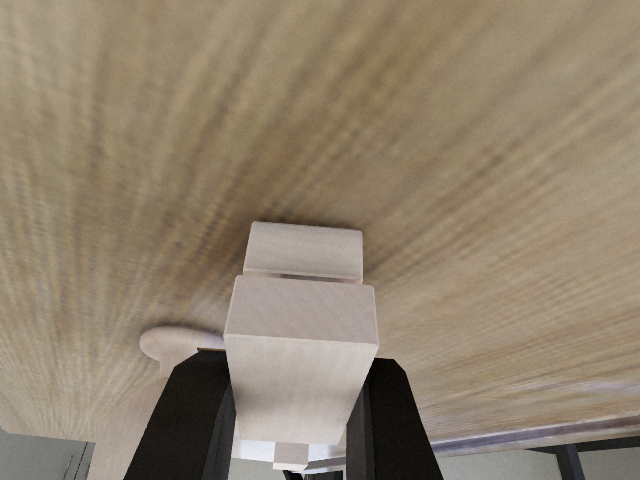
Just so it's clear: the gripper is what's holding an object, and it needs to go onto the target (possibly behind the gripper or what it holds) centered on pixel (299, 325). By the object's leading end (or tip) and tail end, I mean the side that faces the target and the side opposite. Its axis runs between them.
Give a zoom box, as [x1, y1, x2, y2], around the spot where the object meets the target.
[130, 120, 490, 480]
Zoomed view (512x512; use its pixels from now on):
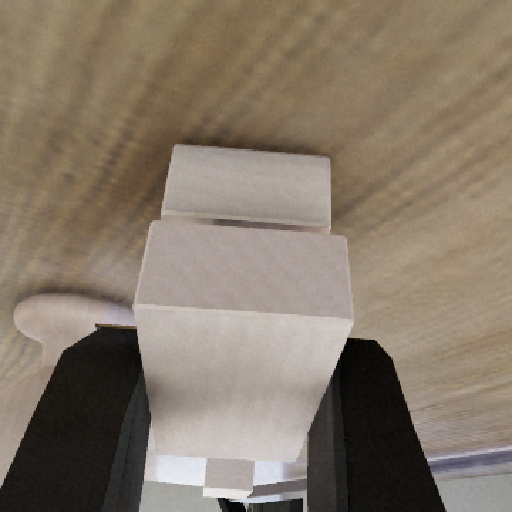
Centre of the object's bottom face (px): (239, 324)
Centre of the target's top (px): (241, 291)
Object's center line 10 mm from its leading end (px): (235, 377)
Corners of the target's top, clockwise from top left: (157, 213), (334, 227), (295, 342), (180, 333)
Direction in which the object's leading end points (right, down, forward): [0.02, -0.72, 0.69]
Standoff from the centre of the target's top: 10.5 mm
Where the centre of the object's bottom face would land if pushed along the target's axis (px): (243, 272)
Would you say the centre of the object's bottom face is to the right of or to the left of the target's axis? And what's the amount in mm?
0.2 mm right
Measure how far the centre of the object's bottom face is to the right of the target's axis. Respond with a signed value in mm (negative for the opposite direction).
+0.2
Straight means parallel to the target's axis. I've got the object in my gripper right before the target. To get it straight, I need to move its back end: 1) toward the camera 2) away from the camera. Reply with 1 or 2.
2
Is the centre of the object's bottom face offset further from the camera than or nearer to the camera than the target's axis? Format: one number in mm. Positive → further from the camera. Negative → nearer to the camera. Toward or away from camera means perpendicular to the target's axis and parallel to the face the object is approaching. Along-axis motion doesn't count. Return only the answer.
-9.8
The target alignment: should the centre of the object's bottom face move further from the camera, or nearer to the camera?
Further
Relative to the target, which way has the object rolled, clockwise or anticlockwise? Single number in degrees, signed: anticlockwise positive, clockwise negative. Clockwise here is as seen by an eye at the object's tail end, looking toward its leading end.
-1
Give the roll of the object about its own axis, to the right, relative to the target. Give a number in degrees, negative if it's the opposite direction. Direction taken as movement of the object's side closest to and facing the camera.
+1
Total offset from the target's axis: 9.8 mm
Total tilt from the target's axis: 9 deg
